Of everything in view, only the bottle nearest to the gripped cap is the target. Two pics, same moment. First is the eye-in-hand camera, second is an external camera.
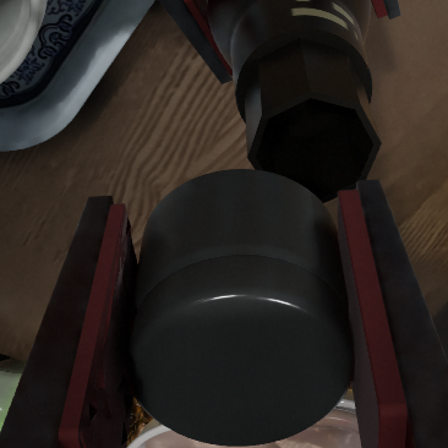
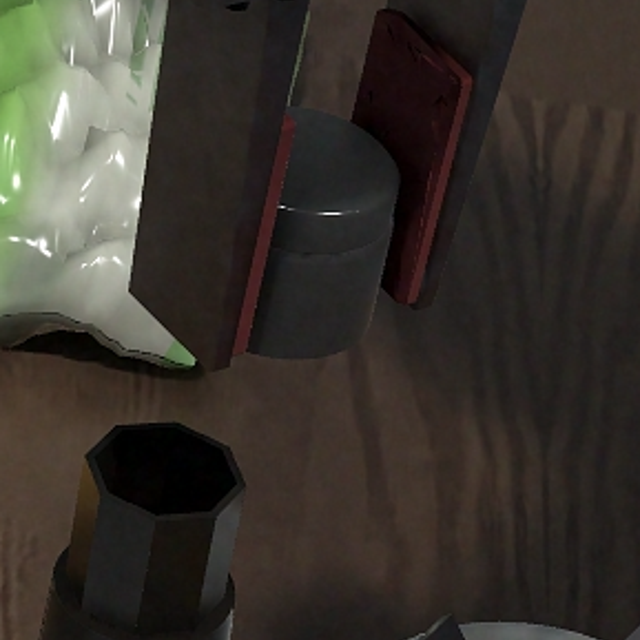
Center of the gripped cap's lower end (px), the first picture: (241, 251)
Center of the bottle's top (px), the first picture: (314, 151)
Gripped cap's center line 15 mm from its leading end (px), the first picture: (241, 316)
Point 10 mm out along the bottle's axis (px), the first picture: (319, 180)
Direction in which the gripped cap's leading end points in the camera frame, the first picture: [-0.08, -0.57, 0.82]
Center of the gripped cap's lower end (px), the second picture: (273, 299)
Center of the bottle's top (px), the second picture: (165, 470)
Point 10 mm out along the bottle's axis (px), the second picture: (174, 420)
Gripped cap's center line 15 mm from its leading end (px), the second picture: (290, 220)
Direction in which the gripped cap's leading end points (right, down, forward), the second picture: [-0.22, 0.79, 0.57]
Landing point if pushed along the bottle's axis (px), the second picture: (243, 449)
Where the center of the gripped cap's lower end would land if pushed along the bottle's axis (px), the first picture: (238, 151)
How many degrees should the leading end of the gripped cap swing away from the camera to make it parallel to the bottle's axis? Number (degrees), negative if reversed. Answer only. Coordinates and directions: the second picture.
0
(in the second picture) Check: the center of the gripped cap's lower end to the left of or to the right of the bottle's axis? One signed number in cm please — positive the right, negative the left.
1.2
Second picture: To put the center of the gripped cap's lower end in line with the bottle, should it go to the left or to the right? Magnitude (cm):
1.2 cm left
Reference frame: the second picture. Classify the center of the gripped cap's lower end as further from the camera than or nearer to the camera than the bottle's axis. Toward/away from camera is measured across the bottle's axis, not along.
Further
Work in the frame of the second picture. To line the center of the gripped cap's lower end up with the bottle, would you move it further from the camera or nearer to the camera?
Nearer
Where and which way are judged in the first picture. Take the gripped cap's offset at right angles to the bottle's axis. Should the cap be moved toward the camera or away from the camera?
away from the camera
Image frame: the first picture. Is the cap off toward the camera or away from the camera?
toward the camera
